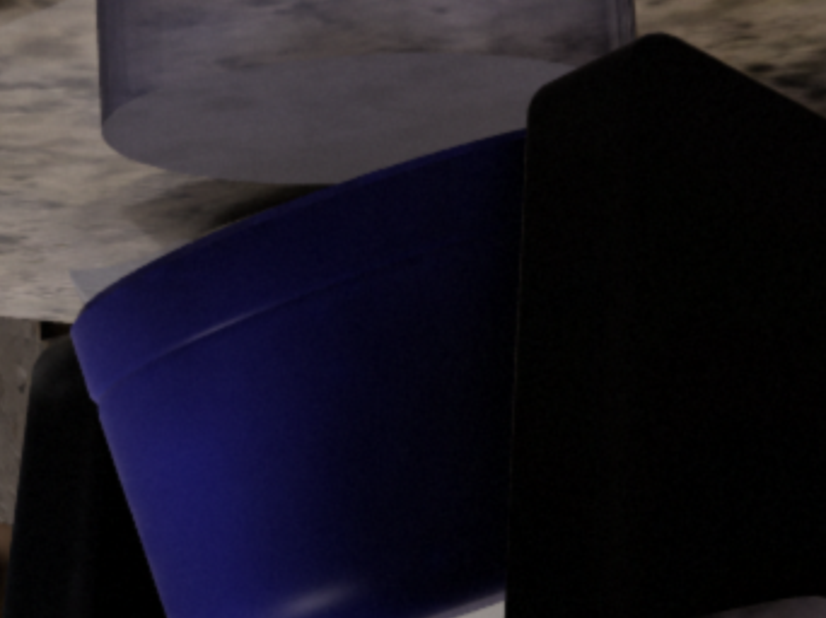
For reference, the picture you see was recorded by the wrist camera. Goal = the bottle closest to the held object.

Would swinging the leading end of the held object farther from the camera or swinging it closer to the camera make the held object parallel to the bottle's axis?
Farther

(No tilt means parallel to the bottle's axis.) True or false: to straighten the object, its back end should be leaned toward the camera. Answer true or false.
true

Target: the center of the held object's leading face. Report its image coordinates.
(382, 222)

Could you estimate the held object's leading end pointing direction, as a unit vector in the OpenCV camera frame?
[-0.33, -0.93, 0.16]

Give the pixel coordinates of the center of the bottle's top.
(373, 124)

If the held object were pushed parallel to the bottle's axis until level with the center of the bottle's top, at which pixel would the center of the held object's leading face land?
(377, 121)

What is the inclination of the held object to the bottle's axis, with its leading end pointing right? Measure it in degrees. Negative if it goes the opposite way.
-15

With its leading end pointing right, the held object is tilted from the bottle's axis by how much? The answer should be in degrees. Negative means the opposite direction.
-15

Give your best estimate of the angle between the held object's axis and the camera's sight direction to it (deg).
81

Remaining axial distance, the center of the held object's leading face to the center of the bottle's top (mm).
5 mm

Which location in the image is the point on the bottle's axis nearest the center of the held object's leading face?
(378, 224)

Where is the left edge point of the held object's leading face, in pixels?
(68, 326)
